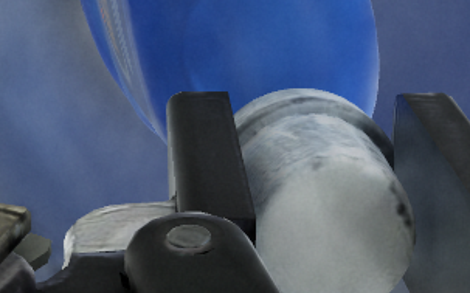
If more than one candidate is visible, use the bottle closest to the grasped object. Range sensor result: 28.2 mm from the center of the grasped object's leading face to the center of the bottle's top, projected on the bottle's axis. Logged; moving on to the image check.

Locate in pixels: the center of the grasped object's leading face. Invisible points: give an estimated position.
[297, 181]
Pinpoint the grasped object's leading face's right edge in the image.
[392, 180]
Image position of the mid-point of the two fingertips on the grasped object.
[307, 163]
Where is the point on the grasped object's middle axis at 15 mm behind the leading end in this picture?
[319, 214]
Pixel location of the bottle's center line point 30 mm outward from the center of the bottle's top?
[325, 137]
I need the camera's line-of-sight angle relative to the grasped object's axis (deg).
18
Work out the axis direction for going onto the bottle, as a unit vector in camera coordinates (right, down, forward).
[-0.08, -0.18, 0.98]
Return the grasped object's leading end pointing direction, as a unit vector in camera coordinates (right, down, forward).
[-0.05, -0.13, 0.99]
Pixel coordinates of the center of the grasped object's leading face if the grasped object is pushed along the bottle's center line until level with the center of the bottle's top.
[258, 124]
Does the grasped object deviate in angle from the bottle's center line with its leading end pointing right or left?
right
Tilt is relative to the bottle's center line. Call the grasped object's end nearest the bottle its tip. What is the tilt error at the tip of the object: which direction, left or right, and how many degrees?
Right, 2°
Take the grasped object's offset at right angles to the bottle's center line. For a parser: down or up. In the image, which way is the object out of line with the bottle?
down
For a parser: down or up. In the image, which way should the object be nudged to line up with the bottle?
up
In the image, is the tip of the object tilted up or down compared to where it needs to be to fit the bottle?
down
